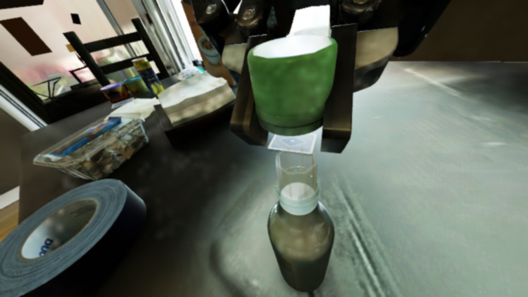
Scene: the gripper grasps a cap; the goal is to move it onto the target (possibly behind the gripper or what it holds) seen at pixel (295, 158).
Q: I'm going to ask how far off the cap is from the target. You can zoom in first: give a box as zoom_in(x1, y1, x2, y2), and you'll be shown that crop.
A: zoom_in(150, 0, 360, 210)
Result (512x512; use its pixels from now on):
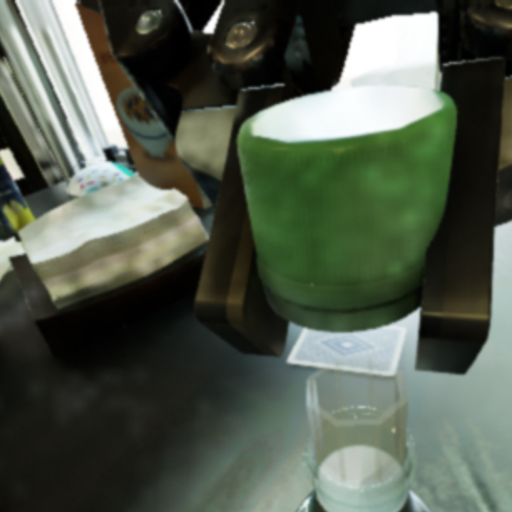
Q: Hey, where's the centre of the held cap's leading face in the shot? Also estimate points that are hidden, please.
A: (346, 281)
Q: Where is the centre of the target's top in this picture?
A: (355, 387)
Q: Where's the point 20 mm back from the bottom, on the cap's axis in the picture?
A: (341, 137)
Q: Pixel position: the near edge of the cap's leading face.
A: (349, 333)
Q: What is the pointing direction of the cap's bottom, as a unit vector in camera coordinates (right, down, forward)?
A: [0.14, 0.72, 0.68]
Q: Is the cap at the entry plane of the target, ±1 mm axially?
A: No
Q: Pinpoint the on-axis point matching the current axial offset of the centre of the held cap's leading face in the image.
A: (348, 269)
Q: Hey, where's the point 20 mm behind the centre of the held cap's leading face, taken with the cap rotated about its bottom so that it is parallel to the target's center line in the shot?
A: (336, 135)
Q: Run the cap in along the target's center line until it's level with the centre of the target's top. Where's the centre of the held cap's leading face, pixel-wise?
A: (354, 401)
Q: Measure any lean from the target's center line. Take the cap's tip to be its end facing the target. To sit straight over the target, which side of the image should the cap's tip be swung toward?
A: Right
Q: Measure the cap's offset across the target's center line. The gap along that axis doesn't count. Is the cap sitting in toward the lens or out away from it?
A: in
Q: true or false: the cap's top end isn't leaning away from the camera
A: true
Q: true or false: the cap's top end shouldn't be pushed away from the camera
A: false
